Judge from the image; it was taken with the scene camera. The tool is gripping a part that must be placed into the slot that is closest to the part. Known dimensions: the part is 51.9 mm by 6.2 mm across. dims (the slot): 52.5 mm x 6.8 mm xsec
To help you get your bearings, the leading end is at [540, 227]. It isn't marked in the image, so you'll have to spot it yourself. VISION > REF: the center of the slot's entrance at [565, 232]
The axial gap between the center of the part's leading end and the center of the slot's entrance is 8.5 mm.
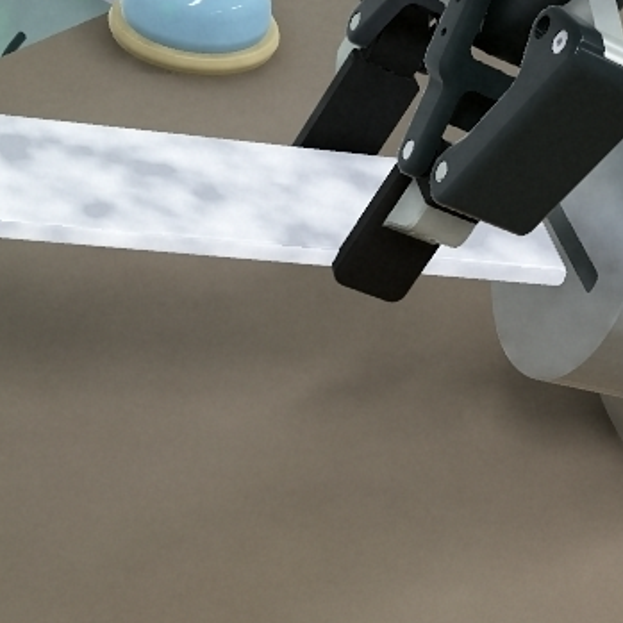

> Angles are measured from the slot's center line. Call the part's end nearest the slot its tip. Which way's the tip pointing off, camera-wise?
Toward the camera.

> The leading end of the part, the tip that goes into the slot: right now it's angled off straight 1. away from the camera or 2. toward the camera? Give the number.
2

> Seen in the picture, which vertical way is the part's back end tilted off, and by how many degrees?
Down, 8°

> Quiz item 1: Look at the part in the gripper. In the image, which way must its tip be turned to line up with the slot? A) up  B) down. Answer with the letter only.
B

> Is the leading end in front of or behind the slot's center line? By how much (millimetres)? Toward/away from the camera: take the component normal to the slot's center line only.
In front, 0.1 mm

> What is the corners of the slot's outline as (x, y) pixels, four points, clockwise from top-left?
[543, 173], [599, 276], [588, 295], [533, 192]

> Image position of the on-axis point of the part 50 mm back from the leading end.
[373, 210]

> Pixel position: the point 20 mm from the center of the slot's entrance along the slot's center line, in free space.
[505, 217]

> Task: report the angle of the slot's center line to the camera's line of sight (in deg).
61°

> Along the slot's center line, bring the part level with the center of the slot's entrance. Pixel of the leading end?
[565, 233]
